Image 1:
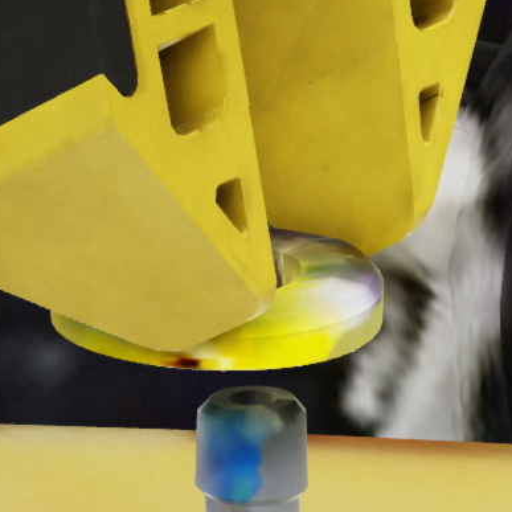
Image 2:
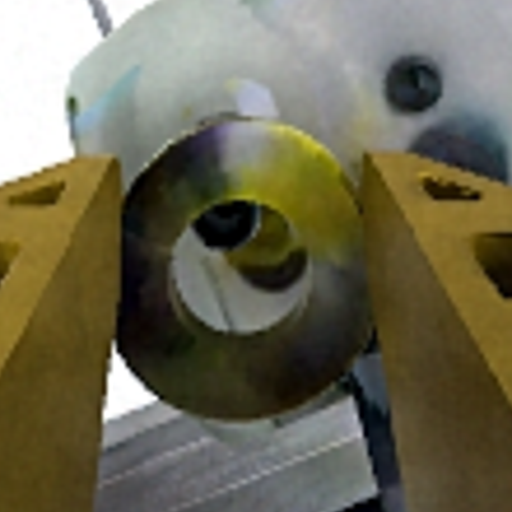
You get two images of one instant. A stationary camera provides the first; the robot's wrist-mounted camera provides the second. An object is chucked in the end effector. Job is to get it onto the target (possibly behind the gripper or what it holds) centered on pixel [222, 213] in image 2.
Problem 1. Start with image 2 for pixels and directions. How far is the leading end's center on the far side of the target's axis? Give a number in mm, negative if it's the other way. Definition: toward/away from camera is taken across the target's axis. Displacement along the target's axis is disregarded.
2.5
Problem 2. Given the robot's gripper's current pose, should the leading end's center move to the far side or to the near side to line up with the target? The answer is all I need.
Near side
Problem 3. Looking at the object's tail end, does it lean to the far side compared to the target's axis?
No
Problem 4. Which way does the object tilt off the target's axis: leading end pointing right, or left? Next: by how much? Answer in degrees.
0°
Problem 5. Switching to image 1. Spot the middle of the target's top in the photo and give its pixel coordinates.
(252, 398)
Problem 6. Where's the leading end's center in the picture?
(220, 318)
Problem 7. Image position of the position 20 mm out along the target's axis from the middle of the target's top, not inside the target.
(251, 222)
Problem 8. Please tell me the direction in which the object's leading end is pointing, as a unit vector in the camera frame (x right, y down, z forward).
[-0.02, 0.96, 0.29]
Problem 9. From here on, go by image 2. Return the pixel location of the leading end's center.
(237, 258)
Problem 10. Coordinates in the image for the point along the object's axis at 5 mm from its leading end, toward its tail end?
(237, 273)
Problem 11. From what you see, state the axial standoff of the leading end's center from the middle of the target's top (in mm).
9.3 mm
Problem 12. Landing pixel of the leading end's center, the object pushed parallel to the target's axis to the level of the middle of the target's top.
(238, 231)
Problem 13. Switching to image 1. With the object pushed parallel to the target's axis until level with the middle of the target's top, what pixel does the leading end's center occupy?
(220, 399)
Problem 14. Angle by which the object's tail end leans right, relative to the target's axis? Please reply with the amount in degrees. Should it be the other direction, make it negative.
1
